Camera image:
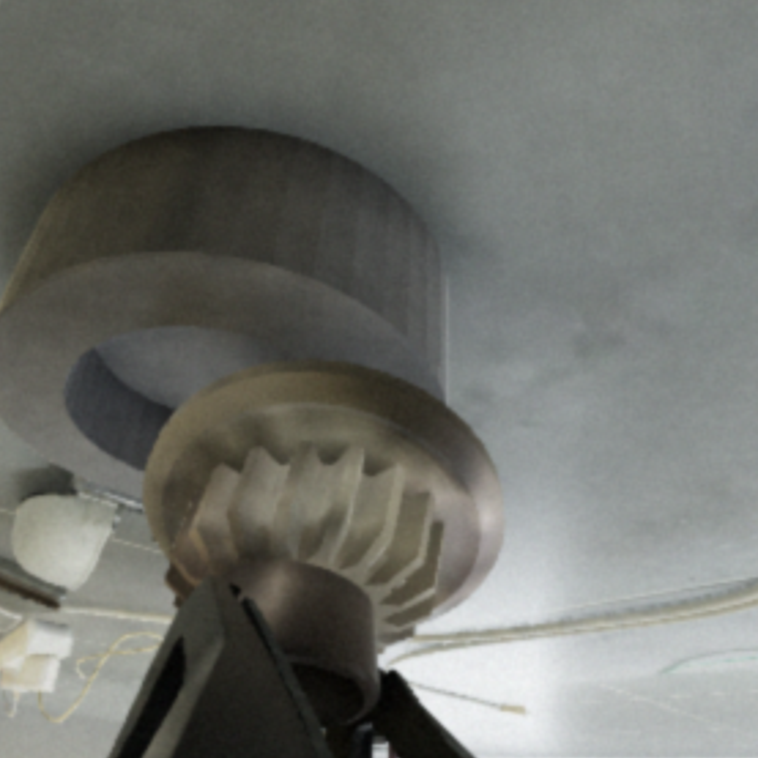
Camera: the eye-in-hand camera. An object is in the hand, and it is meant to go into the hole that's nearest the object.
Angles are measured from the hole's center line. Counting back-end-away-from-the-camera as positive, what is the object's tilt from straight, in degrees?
-20 degrees
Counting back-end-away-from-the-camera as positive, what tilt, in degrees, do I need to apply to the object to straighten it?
20 degrees
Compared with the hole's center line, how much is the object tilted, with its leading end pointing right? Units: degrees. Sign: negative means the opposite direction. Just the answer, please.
+6
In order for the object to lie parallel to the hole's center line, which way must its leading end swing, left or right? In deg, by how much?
Left, 6°
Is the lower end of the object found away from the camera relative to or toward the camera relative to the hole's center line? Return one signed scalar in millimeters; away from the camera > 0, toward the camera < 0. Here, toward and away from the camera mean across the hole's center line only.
-26.0
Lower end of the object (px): [322, 512]
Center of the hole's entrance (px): [206, 423]
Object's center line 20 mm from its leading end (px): [309, 583]
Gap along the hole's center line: 33.5 mm
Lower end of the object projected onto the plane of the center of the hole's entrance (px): [335, 389]
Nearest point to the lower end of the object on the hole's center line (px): [185, 534]
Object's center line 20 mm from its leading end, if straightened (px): [312, 599]
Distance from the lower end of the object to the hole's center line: 40.8 mm
